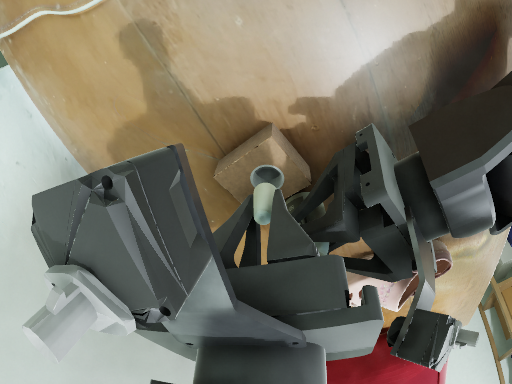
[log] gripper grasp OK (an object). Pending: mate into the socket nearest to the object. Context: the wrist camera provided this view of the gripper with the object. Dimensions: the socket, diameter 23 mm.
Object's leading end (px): [265, 194]
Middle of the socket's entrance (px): [267, 179]
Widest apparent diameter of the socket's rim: 30 px
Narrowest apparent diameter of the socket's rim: 24 px
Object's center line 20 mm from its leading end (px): [262, 207]
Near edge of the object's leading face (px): [267, 182]
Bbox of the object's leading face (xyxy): [253, 182, 278, 205]
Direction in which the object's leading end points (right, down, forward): [0.15, -0.42, 0.90]
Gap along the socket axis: 24 mm
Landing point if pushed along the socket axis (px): [267, 174]
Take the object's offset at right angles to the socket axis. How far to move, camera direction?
4 mm away from the camera.
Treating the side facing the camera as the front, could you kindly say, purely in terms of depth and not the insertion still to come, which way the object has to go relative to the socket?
Toward the back
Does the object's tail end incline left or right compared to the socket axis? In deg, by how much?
4° left
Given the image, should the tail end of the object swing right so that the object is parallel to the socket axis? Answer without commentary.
Yes
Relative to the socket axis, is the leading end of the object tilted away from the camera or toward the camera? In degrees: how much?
13° away
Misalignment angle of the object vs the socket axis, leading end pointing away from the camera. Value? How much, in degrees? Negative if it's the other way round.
13
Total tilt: 14°
